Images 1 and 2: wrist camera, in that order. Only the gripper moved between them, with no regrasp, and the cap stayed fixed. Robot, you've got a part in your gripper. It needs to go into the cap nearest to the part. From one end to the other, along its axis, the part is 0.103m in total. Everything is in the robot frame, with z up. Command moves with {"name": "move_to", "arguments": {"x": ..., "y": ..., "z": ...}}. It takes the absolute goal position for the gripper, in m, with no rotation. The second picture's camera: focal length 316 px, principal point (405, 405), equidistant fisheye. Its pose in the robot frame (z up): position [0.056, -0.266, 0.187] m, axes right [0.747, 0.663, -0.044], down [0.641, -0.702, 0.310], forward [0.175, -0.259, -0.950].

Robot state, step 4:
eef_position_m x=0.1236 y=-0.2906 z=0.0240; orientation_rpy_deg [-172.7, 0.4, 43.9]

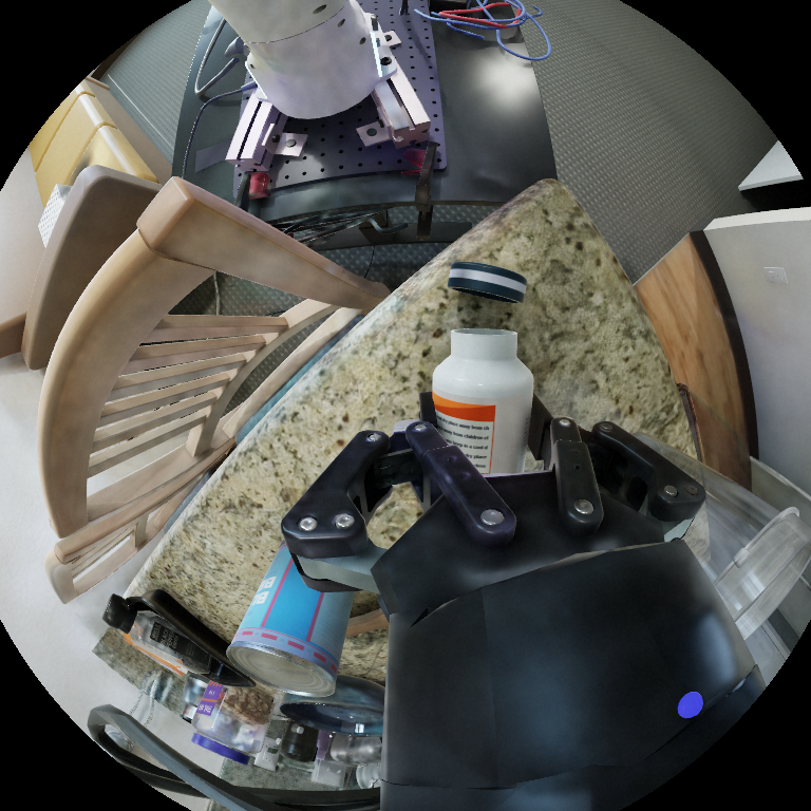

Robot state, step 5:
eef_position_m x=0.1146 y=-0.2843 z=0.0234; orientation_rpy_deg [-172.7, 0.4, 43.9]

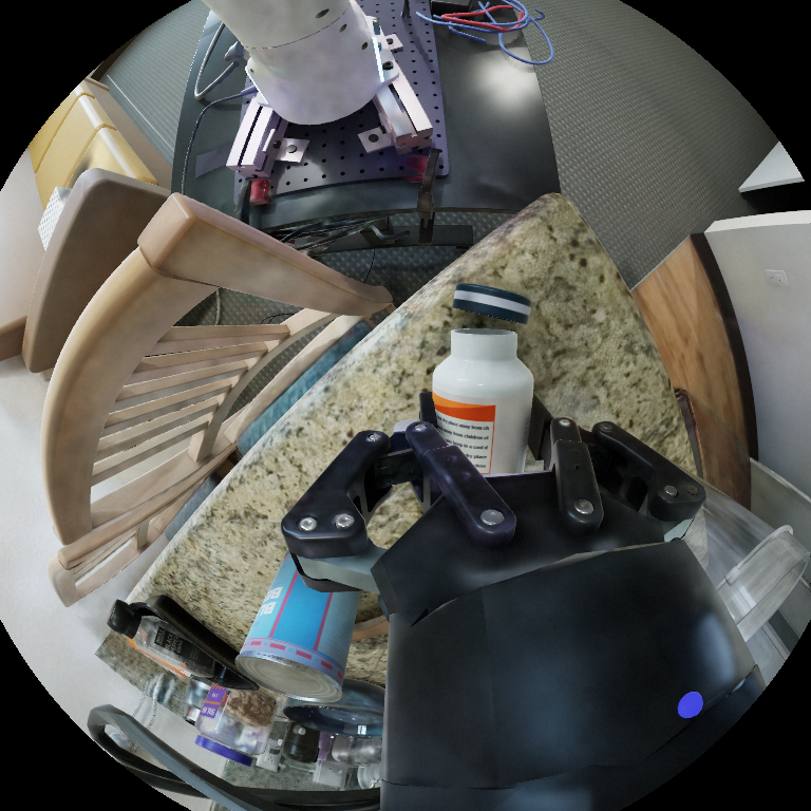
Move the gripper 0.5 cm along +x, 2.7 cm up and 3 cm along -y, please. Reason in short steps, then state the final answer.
Now at x=0.1146 y=-0.2843 z=0.0234
Move by x=0.0050 y=-0.0300 z=0.0270
x: 0.1146 + 0.0050 = 0.1196
y: -0.2843 - 0.0300 = -0.3143
z: 0.0234 + 0.0270 = 0.0504
Final answer: {"name": "move_to", "arguments": {"x": 0.1196, "y": -0.3143, "z": 0.0504}}
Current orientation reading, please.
[-172.7, 0.4, 43.9]
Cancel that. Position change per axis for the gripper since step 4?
x=-0.0090 y=0.0063 z=-0.0006
